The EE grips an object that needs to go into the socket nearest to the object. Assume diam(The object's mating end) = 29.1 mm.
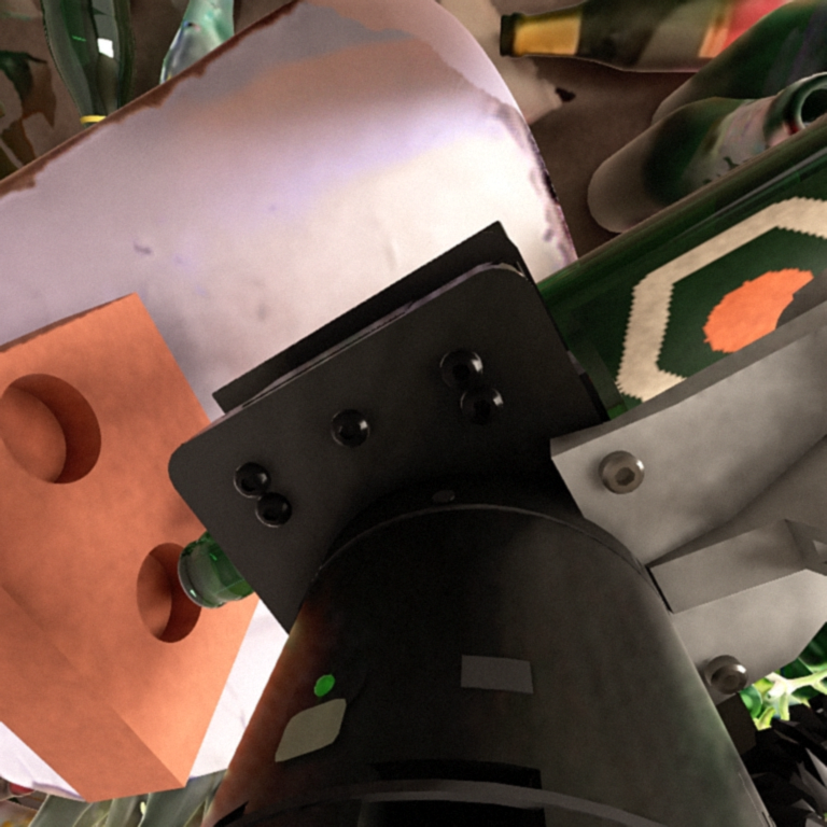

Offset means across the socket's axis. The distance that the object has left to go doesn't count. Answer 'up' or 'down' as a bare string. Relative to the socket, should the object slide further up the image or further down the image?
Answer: down

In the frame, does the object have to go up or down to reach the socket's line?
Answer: It has to go down in the frame.

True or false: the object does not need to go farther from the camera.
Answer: True

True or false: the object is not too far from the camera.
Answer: False

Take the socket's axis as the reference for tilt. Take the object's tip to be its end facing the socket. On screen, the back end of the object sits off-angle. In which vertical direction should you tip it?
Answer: Down

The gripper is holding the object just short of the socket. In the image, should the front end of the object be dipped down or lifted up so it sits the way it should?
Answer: up

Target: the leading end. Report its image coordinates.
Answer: [201, 576]

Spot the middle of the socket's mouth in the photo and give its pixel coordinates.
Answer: [172, 590]

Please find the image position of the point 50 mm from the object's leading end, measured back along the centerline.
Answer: [312, 516]

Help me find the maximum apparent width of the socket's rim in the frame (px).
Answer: 100 px

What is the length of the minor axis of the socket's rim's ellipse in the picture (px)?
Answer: 67 px

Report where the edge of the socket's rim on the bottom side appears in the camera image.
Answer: [178, 641]

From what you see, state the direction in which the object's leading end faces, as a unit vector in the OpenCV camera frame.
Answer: [-0.86, 0.48, 0.14]

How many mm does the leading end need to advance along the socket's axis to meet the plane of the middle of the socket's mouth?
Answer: 6 mm

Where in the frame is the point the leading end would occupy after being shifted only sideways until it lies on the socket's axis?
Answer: [185, 587]

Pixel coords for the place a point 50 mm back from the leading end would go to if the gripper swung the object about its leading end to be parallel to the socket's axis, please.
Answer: [322, 547]

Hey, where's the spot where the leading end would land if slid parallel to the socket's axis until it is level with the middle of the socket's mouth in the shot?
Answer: [188, 579]
